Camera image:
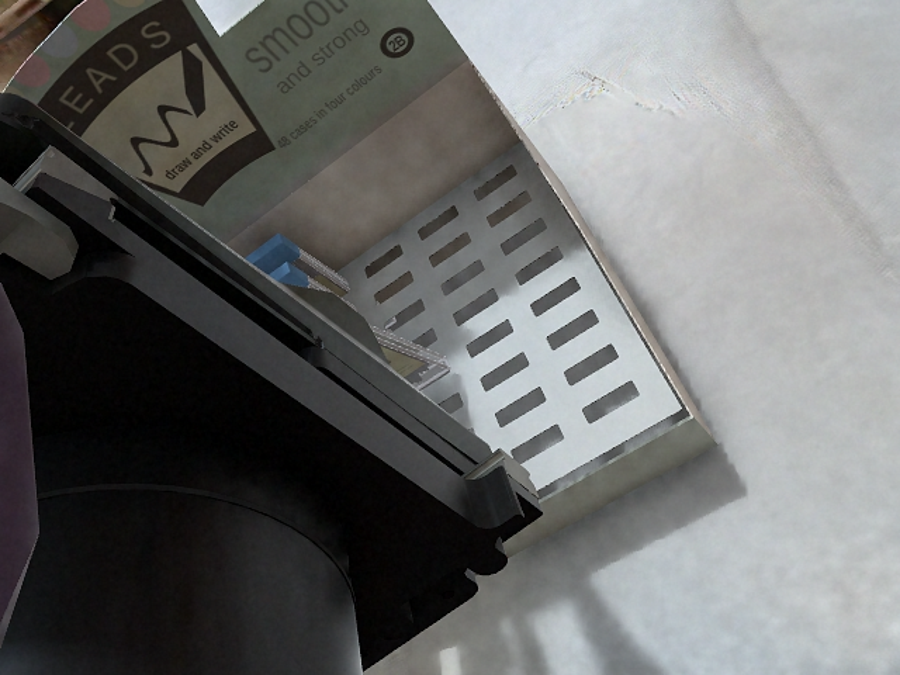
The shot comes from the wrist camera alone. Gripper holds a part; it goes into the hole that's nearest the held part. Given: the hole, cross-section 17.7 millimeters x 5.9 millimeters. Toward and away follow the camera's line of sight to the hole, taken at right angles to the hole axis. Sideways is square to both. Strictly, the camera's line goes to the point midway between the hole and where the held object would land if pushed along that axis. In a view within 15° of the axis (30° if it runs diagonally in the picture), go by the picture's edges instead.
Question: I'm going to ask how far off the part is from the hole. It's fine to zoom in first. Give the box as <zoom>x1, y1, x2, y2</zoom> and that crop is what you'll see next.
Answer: <zoom>360, 310, 510, 460</zoom>
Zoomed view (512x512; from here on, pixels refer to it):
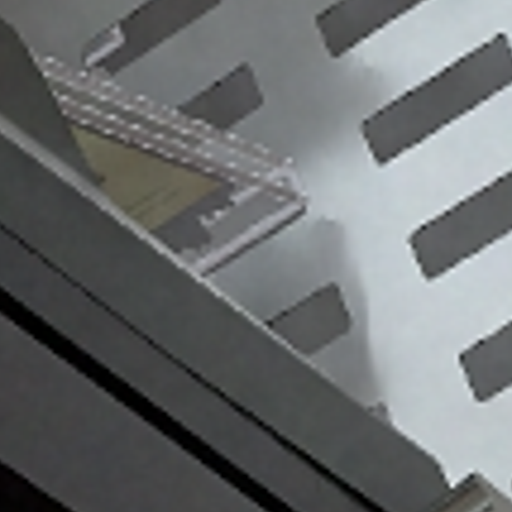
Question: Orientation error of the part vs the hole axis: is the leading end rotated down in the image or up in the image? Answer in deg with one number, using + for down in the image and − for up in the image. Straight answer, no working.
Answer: -6
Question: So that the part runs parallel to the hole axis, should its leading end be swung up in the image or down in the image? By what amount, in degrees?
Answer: 6° down
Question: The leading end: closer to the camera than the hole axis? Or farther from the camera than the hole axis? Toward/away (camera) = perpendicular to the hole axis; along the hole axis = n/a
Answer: closer
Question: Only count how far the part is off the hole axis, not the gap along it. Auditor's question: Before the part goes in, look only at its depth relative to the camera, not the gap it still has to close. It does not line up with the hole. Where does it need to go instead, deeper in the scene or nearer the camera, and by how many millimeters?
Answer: Deeper in the scene, 3.8 mm
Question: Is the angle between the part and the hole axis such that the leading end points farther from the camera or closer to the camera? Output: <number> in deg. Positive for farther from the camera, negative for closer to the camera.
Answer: 5
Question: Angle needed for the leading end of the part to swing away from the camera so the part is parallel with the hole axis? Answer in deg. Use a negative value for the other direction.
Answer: -5
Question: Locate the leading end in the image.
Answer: (232, 227)
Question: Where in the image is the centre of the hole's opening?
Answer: (229, 234)
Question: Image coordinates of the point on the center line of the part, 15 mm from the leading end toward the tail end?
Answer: (150, 197)
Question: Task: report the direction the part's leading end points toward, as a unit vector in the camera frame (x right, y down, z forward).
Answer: [0.49, 0.23, 0.84]
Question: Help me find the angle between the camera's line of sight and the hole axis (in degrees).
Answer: 37
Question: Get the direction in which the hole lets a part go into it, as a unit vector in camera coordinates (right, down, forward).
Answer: [0.50, 0.36, 0.79]
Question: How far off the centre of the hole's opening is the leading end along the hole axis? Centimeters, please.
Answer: 0.52 cm
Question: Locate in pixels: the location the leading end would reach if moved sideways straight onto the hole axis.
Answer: (202, 218)
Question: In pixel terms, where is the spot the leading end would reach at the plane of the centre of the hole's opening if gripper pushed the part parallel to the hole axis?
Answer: (259, 243)
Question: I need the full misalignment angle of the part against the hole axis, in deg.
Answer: 8
